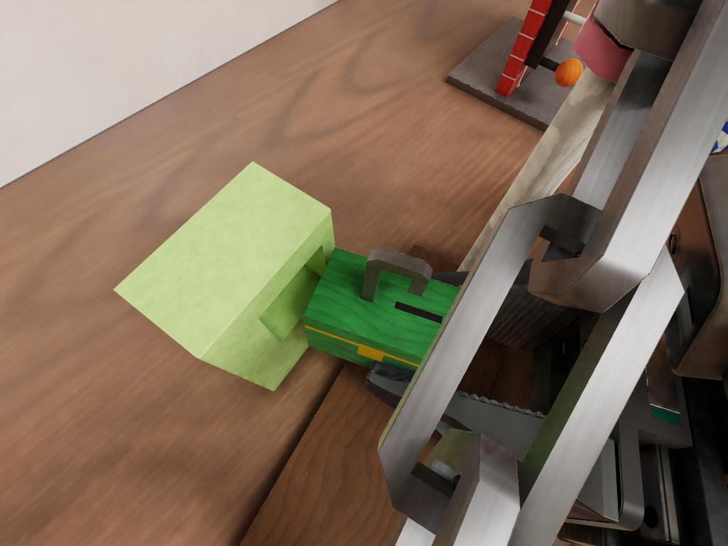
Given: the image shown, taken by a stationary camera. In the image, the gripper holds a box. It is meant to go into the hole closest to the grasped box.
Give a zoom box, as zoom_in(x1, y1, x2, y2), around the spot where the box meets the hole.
zoom_in(230, 230, 480, 480)
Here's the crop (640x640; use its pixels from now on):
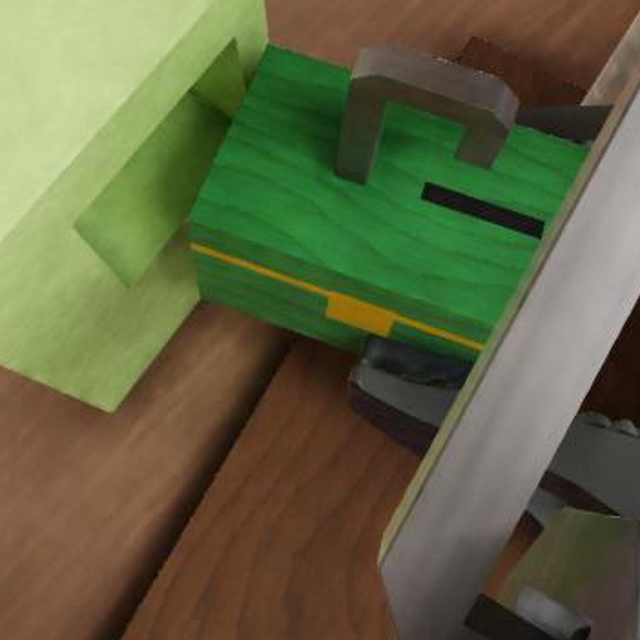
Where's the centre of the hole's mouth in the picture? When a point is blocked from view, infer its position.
(177, 172)
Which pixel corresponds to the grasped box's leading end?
(231, 175)
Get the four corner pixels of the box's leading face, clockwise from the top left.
(267, 41), (265, 144), (198, 297), (185, 218)
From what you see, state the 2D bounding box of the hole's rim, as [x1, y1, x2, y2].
[71, 35, 254, 289]
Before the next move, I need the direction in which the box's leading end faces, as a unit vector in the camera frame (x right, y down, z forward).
[-0.95, -0.31, 0.09]
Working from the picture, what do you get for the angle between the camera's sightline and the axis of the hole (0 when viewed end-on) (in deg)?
70.6
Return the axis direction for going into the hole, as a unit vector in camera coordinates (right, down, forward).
[-0.82, -0.53, 0.22]
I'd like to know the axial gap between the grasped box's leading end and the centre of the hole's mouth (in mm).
7
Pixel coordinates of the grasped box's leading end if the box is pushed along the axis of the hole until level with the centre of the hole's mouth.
(197, 152)
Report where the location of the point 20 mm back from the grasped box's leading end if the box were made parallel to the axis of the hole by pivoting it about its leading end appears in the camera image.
(331, 243)
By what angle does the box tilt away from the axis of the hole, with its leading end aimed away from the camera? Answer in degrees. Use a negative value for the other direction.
-5.3
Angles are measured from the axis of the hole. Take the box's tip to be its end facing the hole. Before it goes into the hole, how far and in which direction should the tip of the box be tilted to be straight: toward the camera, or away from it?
5.3° away from the camera
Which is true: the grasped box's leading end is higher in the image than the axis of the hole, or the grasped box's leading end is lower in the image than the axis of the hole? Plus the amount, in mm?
5 mm higher
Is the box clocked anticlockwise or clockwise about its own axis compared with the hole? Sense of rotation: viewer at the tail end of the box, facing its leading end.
Clockwise
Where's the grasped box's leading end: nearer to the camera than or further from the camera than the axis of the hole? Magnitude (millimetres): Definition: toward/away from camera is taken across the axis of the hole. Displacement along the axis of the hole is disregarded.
2 mm further
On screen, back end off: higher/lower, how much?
Higher, 15.3°
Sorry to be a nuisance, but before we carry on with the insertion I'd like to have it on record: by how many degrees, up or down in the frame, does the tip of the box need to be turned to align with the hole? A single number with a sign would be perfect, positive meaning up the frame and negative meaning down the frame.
+15.3°
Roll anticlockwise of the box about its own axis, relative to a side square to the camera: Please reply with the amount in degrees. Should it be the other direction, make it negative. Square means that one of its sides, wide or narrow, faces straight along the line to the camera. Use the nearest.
-24.1
